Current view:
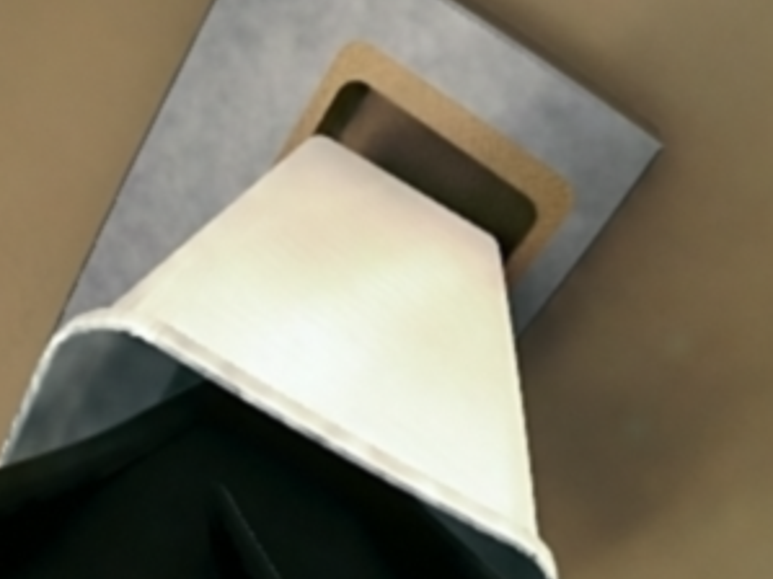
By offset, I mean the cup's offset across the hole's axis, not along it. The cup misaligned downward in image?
Yes
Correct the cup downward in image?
No
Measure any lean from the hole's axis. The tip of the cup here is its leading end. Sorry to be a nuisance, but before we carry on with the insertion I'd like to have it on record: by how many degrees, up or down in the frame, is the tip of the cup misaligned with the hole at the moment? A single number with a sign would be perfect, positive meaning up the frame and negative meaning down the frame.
+5°
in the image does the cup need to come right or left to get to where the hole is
right
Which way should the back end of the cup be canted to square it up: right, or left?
It should be canted left.
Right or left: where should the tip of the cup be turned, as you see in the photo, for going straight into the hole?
right
